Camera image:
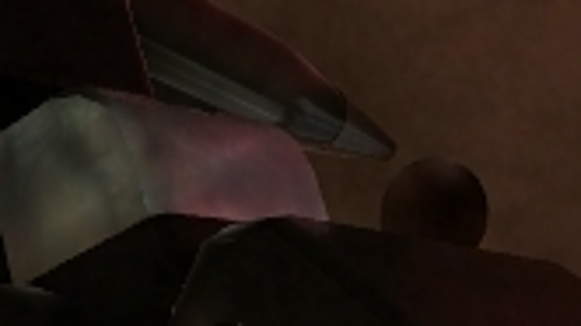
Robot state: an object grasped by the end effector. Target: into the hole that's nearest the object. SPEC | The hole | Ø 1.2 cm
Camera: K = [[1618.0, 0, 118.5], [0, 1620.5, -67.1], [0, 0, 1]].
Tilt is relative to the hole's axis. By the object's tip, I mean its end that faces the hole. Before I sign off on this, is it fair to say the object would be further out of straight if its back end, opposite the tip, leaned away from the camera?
Yes

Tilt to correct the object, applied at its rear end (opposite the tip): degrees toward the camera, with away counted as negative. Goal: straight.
18°

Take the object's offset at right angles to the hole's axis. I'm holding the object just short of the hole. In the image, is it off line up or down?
up

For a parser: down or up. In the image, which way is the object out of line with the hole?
up

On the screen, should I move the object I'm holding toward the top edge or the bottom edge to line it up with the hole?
bottom
